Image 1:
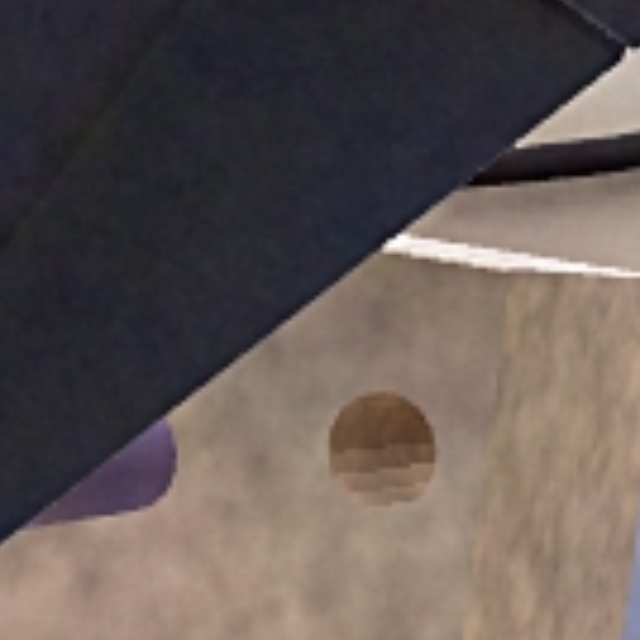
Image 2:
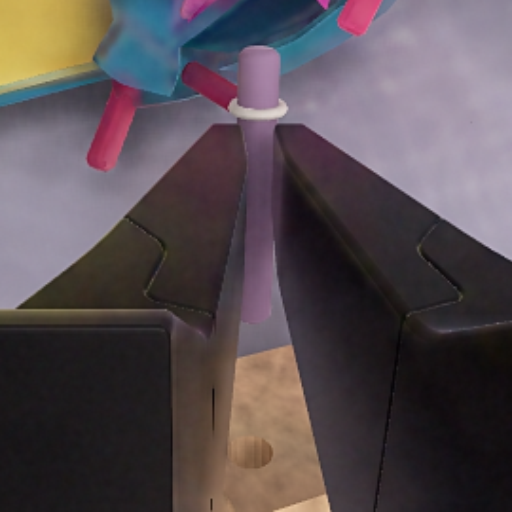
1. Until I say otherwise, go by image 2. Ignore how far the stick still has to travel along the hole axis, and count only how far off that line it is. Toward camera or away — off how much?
1.7 mm toward the camera.
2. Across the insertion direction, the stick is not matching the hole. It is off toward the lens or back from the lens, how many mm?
Toward the lens, 1.7 mm.
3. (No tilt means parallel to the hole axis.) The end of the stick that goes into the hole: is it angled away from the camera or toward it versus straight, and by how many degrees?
Toward the camera, 2°
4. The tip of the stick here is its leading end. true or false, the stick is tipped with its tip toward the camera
true
